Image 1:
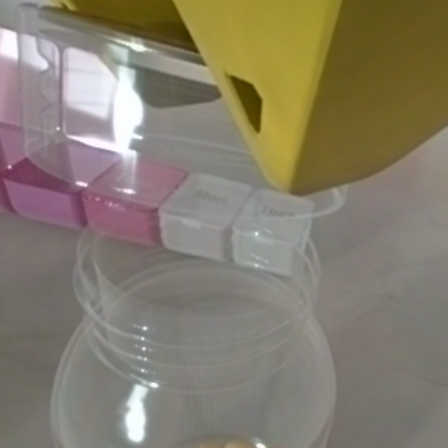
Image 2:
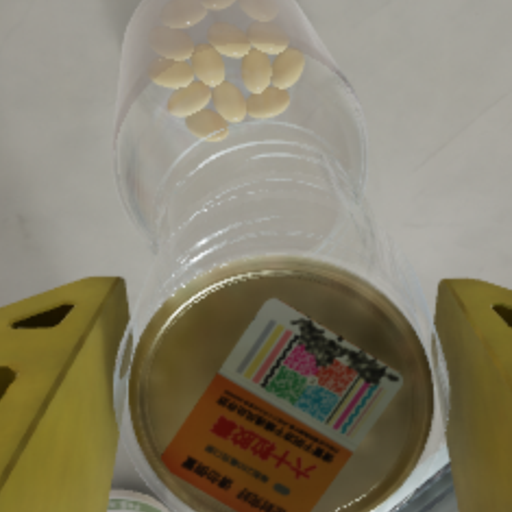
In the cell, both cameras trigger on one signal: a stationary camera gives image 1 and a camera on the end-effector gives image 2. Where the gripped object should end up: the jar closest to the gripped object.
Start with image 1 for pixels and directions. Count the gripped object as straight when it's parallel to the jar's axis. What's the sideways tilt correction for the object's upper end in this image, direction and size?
Left, 5°

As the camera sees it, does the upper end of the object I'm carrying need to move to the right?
No

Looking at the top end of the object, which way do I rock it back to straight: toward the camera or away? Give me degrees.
Toward the camera, 14°

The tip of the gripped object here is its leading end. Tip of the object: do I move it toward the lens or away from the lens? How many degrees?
Away from the lens, 14°
